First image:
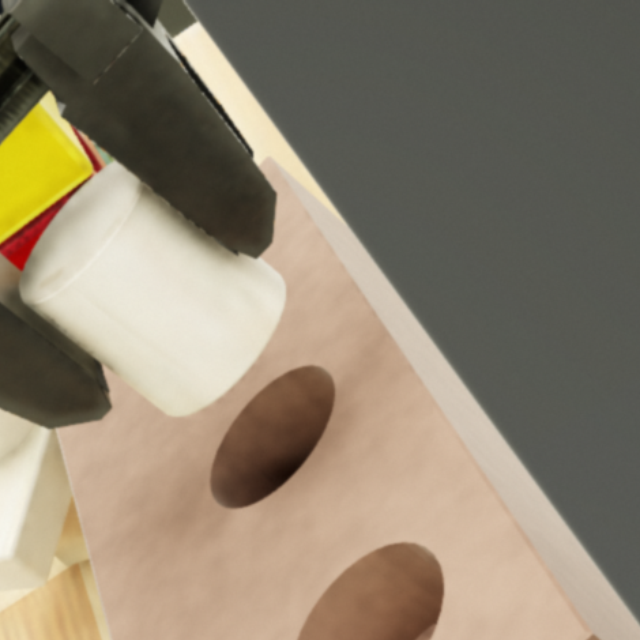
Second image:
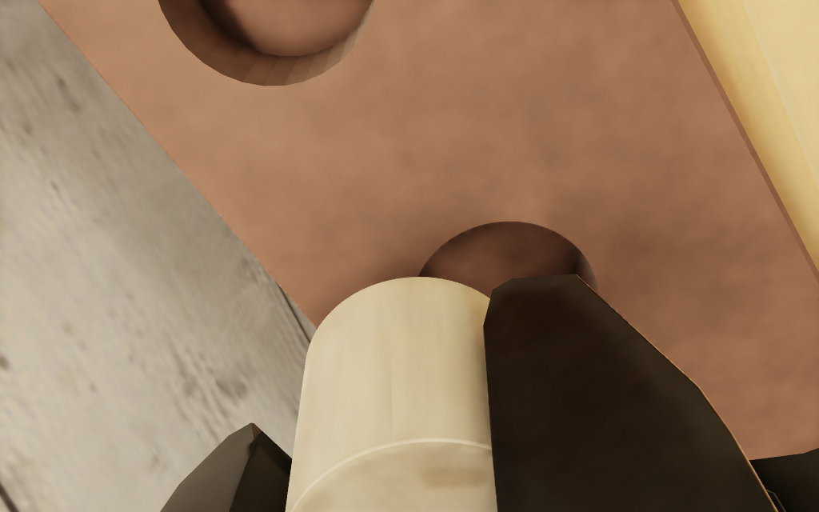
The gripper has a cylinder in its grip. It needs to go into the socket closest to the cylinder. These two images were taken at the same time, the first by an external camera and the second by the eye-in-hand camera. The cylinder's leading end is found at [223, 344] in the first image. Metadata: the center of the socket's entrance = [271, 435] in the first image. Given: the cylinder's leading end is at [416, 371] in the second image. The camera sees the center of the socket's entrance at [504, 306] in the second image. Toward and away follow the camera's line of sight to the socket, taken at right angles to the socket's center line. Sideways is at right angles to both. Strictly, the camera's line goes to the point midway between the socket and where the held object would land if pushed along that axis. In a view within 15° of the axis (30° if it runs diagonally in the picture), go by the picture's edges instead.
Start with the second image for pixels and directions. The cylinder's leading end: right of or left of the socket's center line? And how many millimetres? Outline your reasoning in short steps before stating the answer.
Leading end at [416, 371], socket at [504, 306]
Gap along the axis ≈ 24.0 mm
Pushed straight in, it lands at [414, 282]
Its miss has a component of 86.6 px left
Scale that way ≈ 6.44 px/mm
Offset = 86.6 / 6.44 = 13.4 mm
So: Left, 13.4 mm
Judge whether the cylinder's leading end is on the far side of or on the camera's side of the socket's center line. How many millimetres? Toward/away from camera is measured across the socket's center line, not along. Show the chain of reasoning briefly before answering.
The second image: leading end at [416, 371], socket at [504, 306]
The first image: leading end at [223, 344], socket at [271, 435]
Let g be the gap along the axis, d the offset away from the second image's camera, and s the offset to the right in the second image
s ≈ -13.5 mm
In the second image it looks 5.8 mm out along the axis: 0.51 g + 0.86 d + 0.09 s = 5.8
In the first image it looks 14.9 mm out along the axis: 0.88 g + 0.36 d + 0.3 s = 14.9
Solving: g = 24.0 mm, d = -6.1 mm
So: Camera's side, 6.1 mm
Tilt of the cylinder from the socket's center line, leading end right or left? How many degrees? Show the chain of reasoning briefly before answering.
Leading end at [416, 371]
20 mm back along its center line: [423, 481]
If it were straight, that would be at [418, 477]
The difference has a component of 4.5 px right
At about 9.34 px/mm, that's 4.5 / 9.34 = 0.5 mm
Its tail end leans asin(0.5 / 20) = 1° that way, so its leading end points left
So: Left, 1 deg
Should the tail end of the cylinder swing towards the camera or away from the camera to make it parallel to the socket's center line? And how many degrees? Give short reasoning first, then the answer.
If it were straight, the cylinder would be seen about 34° from end-on
It's seen about 36° from end-on
Its tail end leans 36 - 34 = 2° away from the camera, so its leading end points towards the camera
So: Towards, 2 deg
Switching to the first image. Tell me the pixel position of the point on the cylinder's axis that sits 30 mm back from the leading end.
[81, 228]
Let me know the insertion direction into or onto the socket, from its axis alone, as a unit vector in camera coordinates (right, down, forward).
[0.67, 0.56, 0.48]
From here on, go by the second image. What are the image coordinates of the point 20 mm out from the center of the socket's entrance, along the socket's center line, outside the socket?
[520, 380]
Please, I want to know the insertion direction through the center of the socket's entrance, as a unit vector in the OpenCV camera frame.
[0.00, -0.44, 0.90]
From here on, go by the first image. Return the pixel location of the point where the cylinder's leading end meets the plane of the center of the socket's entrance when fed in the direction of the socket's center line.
[325, 428]
